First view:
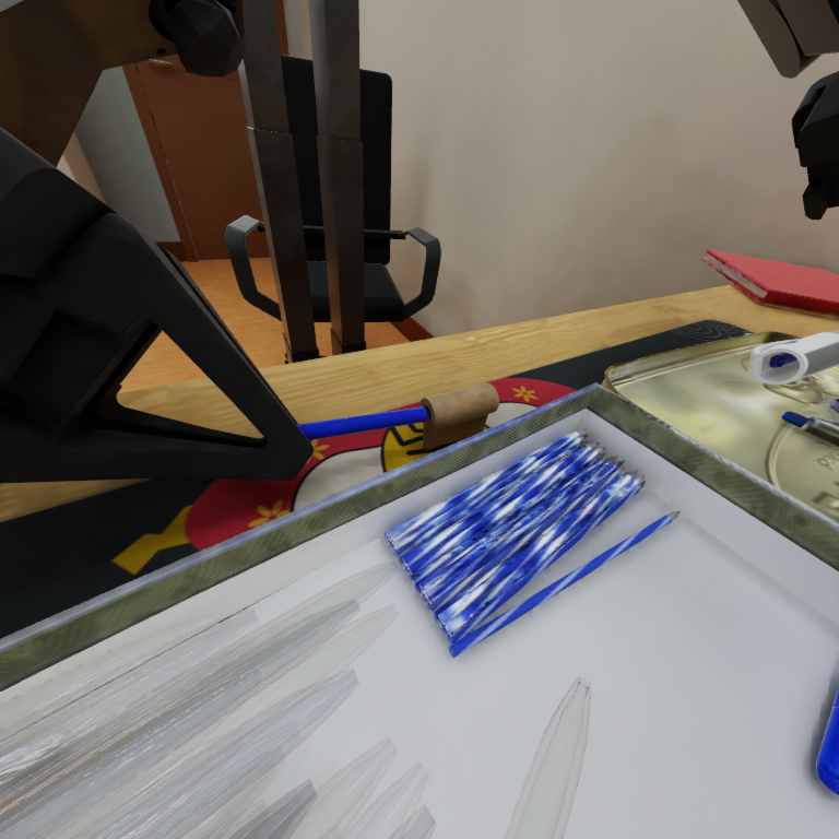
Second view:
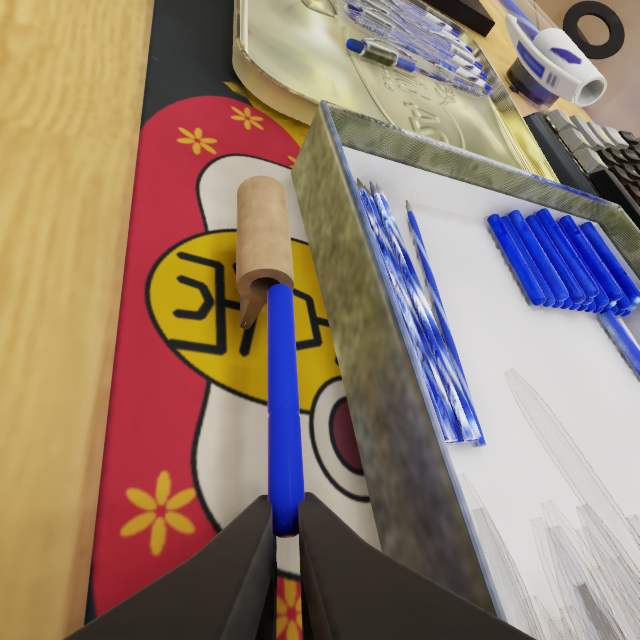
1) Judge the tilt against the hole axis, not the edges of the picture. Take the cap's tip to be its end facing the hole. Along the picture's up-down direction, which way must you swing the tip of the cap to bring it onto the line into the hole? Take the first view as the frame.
Upward
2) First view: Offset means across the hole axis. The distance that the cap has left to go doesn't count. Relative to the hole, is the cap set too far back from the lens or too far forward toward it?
Too far forward toward the lens, 4.0 mm.
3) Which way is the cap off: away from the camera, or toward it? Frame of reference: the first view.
toward
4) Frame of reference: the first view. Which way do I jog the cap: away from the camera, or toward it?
away
